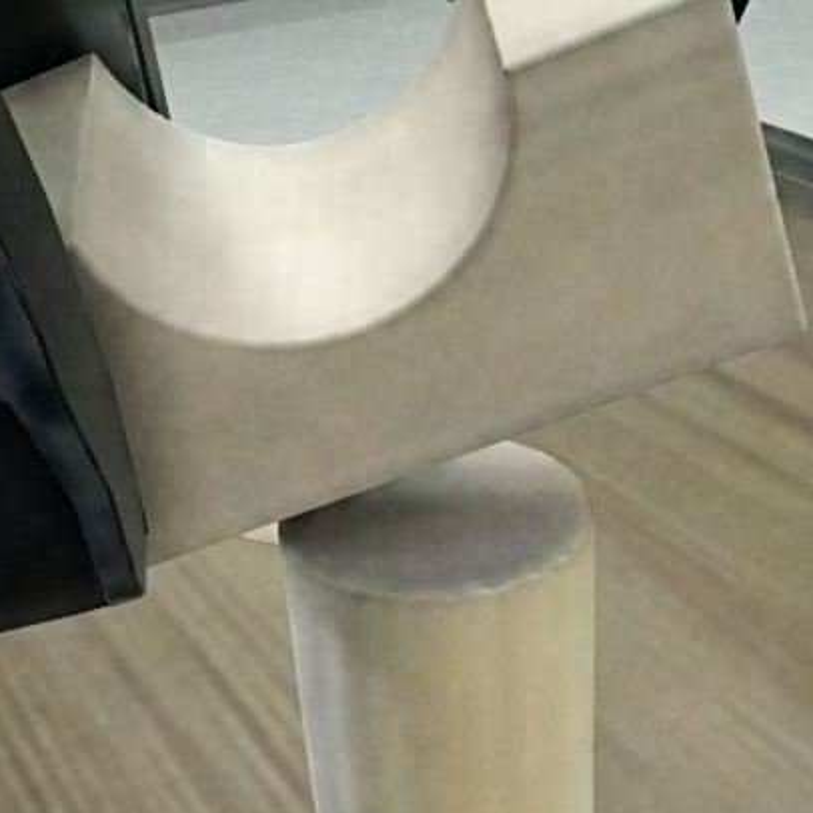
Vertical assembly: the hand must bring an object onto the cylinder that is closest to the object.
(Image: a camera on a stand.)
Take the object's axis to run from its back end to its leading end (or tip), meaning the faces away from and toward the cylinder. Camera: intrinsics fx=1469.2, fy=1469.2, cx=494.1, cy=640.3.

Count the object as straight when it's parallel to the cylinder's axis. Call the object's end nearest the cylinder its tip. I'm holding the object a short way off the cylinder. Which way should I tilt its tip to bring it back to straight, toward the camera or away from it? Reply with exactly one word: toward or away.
toward
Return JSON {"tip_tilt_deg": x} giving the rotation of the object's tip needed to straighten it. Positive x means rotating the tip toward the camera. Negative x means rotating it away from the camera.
{"tip_tilt_deg": 13}
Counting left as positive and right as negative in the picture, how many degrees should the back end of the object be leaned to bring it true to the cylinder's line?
-17°
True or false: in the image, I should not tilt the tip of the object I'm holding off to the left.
False
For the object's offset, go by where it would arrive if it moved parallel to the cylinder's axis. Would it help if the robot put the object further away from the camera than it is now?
Yes
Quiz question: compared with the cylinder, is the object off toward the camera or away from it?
Toward it
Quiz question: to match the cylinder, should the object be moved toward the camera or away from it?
Away from it
